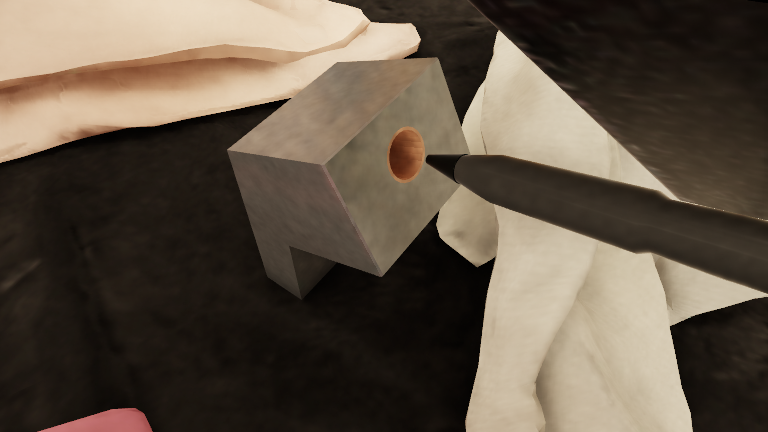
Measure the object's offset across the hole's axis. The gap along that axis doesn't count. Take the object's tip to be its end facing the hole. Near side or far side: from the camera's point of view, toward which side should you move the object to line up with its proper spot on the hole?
Far side
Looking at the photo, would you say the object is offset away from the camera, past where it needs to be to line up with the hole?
No
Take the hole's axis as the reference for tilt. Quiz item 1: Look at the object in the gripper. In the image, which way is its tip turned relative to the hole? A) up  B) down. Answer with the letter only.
A
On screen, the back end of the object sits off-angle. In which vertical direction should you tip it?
Up
